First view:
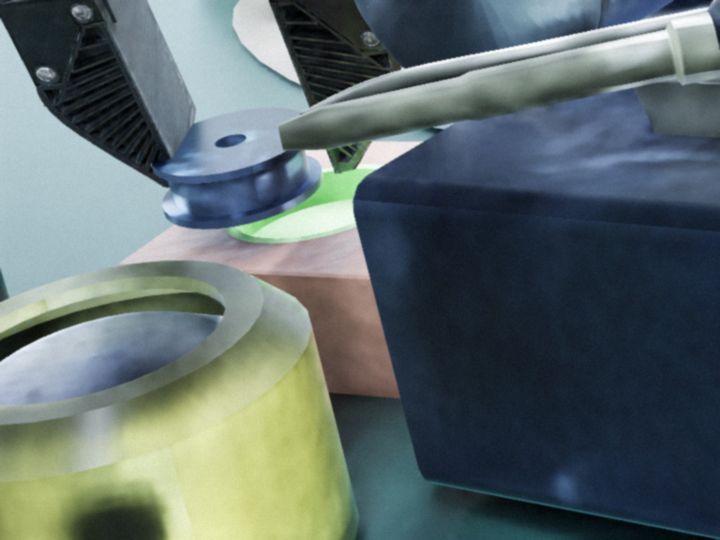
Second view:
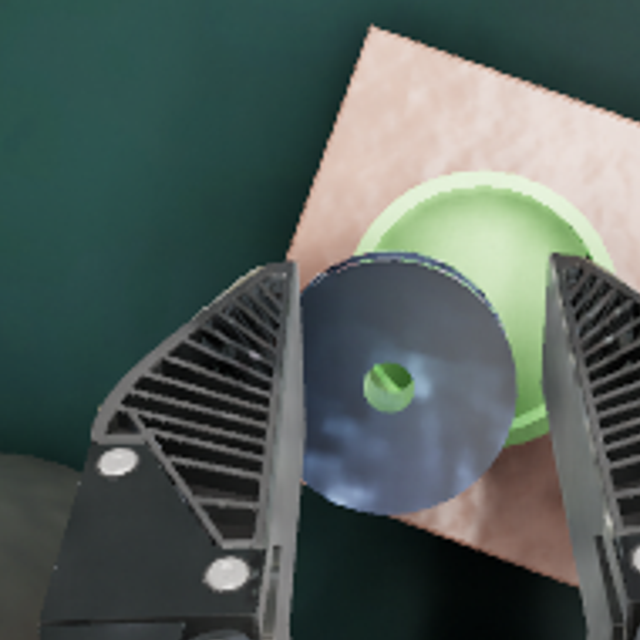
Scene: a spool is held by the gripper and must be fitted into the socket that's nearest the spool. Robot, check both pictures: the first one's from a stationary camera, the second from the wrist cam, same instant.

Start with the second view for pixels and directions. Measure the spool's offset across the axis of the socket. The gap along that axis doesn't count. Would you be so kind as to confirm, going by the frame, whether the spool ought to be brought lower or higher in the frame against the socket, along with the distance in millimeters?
Higher, 9.1 mm

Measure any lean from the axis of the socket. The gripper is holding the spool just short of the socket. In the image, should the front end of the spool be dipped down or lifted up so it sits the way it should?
down

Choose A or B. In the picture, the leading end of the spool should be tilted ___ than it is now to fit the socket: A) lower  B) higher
A

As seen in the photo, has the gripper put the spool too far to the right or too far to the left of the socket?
It has put it too far to the left.

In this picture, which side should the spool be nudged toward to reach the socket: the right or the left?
It should be nudged toward the right.
